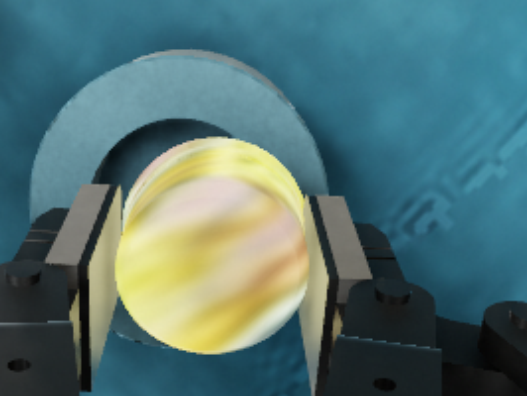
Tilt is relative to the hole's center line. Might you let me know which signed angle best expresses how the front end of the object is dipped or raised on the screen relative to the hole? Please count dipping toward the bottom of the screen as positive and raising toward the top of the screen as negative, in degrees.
-9°
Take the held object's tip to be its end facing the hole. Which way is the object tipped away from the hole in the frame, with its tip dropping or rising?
rising
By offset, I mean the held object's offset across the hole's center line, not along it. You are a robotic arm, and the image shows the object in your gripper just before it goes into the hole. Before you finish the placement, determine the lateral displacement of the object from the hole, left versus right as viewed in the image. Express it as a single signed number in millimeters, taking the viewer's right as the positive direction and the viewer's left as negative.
+8.4 mm
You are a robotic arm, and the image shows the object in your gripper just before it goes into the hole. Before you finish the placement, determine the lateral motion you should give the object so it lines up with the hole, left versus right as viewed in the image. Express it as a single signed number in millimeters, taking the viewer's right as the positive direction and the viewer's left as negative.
-8.4 mm
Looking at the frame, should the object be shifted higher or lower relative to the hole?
Lower
